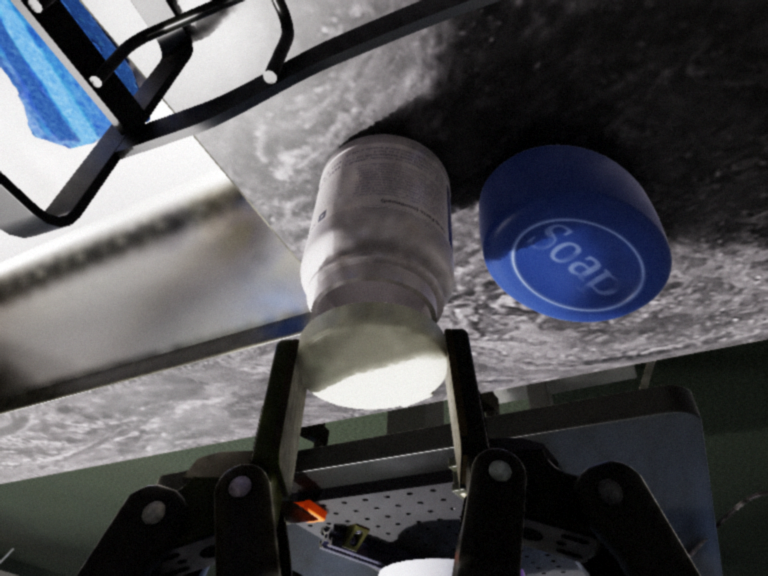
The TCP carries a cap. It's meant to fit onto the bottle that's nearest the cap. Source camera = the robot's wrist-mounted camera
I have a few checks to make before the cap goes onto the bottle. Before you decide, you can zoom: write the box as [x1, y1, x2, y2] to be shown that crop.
[270, 250, 480, 460]
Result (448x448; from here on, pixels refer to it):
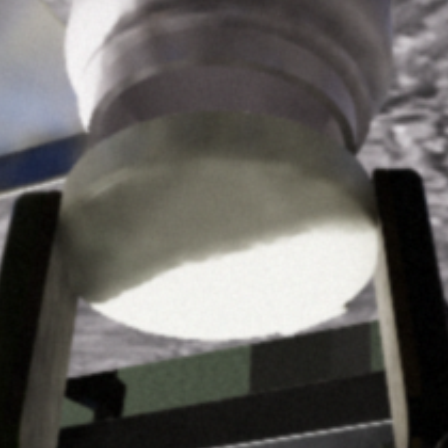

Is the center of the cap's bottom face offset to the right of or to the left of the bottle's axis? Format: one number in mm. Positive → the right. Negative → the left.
+0.4

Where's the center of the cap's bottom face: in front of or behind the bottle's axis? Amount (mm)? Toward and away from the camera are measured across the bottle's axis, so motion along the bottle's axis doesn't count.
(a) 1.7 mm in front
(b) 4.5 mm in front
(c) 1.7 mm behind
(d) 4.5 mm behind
d

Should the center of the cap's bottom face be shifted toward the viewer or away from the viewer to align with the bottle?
toward

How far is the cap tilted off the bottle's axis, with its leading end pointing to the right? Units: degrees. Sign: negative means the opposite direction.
-4.8

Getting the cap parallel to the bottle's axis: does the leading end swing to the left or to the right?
right

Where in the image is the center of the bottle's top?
(221, 149)

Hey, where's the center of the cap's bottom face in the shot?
(218, 212)

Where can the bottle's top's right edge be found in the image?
(355, 162)

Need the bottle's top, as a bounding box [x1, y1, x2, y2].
[87, 58, 356, 226]

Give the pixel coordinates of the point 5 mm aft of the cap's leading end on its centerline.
(218, 243)

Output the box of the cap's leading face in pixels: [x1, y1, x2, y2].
[58, 109, 376, 296]

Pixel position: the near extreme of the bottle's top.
(229, 57)

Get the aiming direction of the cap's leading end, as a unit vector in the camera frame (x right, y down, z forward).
[-0.02, -0.74, 0.68]

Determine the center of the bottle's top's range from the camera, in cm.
15.4 cm

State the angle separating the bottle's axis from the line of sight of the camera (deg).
51.6

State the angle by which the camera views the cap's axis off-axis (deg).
54.2

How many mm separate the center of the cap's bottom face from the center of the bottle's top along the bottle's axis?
7.4 mm

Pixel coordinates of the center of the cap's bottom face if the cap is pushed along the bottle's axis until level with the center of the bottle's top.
(222, 169)

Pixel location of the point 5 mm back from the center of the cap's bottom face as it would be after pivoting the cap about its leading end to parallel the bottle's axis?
(215, 243)

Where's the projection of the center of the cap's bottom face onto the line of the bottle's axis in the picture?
(217, 193)
